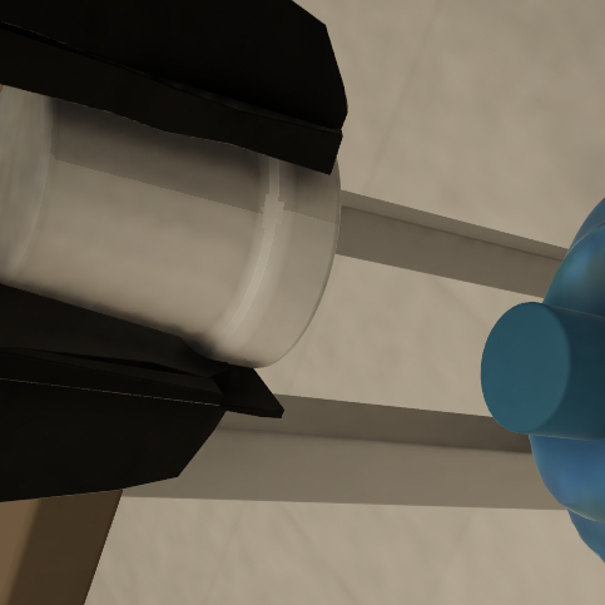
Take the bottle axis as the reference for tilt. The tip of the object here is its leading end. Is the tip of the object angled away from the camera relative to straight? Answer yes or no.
no
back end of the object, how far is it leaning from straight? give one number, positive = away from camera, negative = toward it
+7°
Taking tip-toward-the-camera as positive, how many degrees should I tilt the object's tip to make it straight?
-7 degrees
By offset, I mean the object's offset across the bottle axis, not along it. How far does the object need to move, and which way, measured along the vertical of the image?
8 mm toward the bottom
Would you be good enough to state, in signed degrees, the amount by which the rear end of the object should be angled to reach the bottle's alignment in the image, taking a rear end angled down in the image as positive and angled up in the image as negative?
+3°
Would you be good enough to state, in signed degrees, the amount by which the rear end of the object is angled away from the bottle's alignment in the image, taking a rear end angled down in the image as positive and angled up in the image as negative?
-3°
